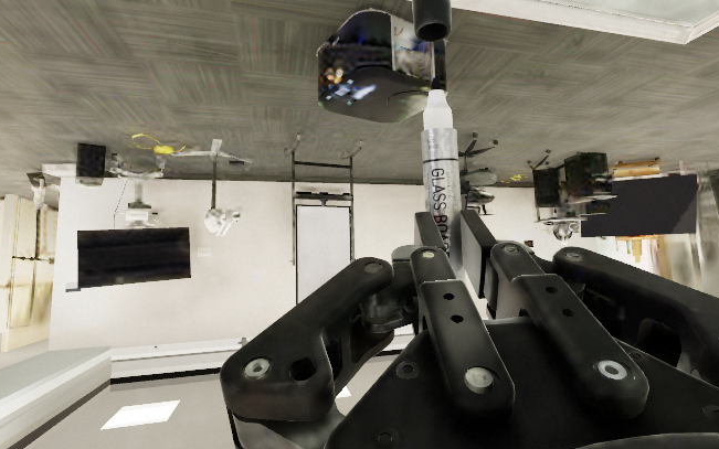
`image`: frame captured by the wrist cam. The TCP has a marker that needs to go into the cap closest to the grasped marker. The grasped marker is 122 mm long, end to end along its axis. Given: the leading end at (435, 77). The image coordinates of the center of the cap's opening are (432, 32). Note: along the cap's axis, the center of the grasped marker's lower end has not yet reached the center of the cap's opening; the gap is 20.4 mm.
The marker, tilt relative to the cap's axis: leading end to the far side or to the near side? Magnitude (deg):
6° to the near side

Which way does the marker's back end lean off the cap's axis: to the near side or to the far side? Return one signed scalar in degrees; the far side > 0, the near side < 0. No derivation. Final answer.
+6

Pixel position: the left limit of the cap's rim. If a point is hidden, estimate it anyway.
(417, 34)

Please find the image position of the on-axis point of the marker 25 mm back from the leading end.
(438, 133)

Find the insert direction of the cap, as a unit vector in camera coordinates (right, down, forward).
[-0.04, -0.99, 0.13]

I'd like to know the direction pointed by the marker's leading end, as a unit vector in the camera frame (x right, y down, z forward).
[-0.06, -1.00, 0.03]

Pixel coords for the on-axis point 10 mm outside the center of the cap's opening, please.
(434, 53)

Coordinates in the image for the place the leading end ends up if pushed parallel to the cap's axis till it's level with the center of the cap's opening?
(432, 34)

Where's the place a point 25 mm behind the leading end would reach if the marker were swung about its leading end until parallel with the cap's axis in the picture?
(438, 132)
